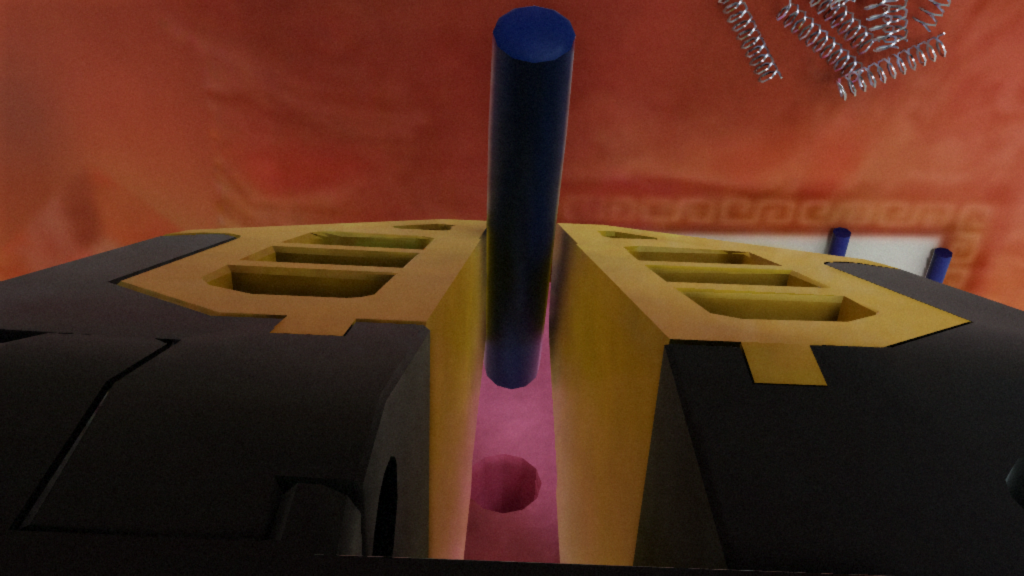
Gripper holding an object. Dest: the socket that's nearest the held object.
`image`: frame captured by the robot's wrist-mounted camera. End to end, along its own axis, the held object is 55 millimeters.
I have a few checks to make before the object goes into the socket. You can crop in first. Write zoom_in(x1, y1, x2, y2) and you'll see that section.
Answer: zoom_in(200, 10, 740, 550)
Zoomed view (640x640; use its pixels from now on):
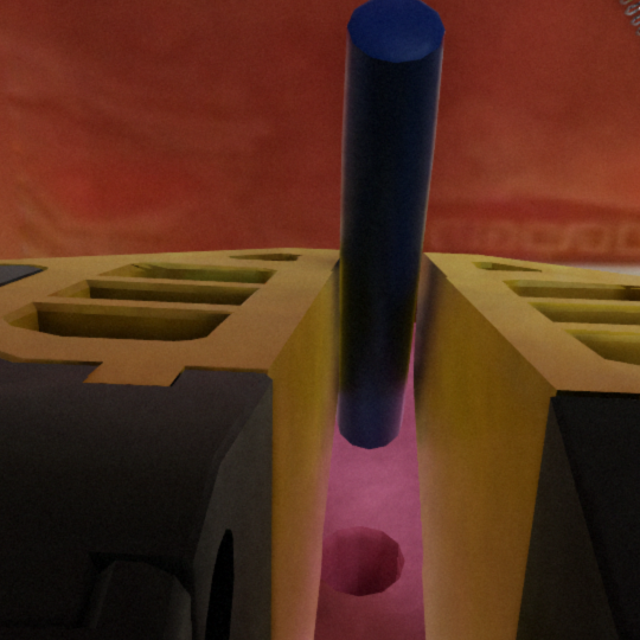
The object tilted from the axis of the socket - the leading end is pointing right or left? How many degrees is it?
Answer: 0.7° left
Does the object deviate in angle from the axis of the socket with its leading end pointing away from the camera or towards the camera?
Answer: away
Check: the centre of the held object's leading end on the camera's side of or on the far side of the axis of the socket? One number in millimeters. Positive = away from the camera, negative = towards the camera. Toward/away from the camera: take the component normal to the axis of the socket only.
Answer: 0
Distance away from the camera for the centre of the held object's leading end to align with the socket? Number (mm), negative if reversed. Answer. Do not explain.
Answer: 0
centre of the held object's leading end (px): (369, 422)
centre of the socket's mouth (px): (359, 560)
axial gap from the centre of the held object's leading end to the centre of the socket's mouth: 23 mm
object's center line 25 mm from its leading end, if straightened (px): (377, 224)
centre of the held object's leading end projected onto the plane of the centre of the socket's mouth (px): (363, 562)
